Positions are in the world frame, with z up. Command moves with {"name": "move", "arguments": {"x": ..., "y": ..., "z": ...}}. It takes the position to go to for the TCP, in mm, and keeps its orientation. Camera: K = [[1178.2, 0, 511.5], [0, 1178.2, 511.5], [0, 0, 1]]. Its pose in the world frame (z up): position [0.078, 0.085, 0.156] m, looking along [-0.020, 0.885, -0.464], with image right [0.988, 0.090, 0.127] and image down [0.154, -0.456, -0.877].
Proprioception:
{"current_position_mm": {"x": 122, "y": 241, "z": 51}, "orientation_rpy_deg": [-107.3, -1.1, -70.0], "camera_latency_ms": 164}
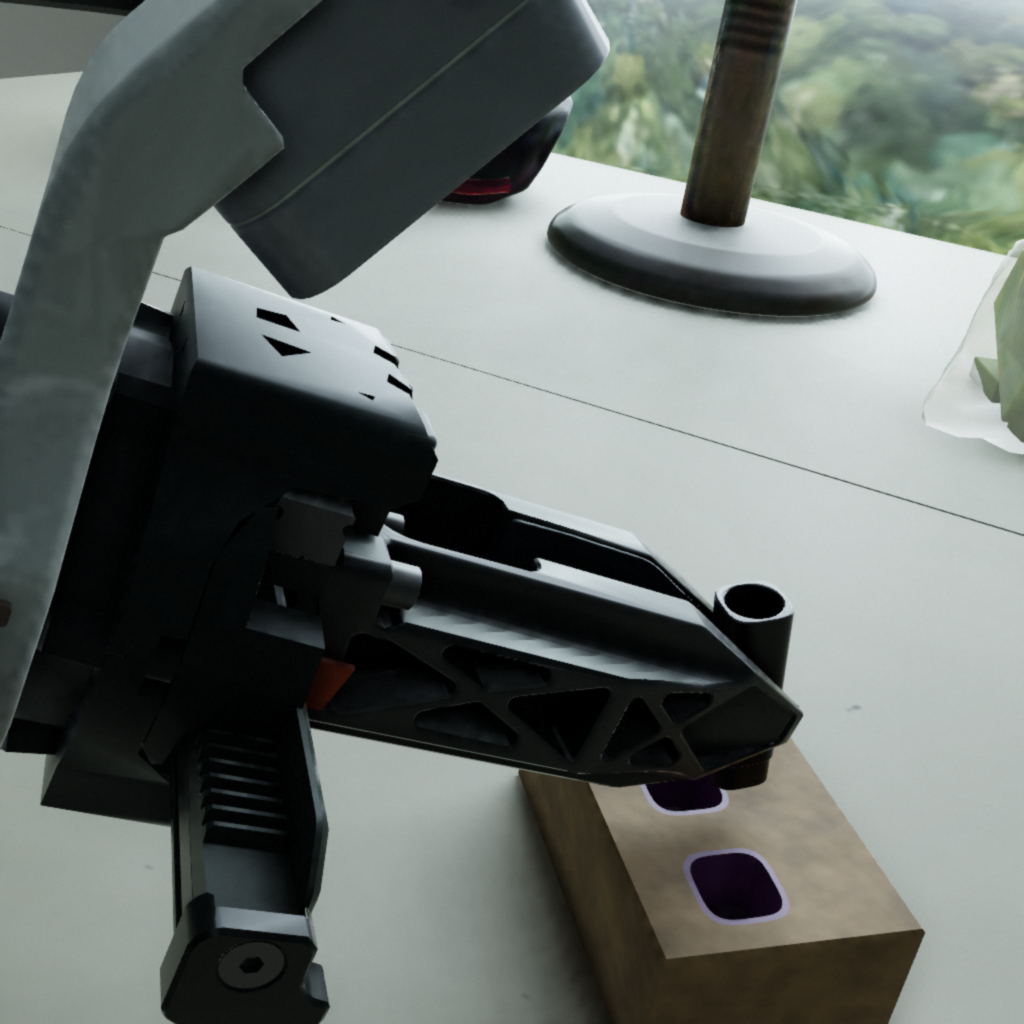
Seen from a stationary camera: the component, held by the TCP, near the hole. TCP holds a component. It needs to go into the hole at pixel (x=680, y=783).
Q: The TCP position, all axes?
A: {"x": 122, "y": 241, "z": 51}

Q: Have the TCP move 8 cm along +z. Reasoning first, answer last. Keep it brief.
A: Now at {"x": 122, "y": 241, "z": 51}
Move by {"x": 0, "y": 0, "z": 80}
x: 122 + 0 = 122
y: 241 + 0 = 241
z: 51 + 80 = 131
So: {"name": "move", "arguments": {"x": 122, "y": 241, "z": 131}}

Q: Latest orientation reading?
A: [-107.3, -1.1, -70.0]

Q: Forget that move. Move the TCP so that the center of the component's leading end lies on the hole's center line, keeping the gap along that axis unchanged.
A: {"name": "move", "arguments": {"x": 115, "y": 245, "z": 51}}
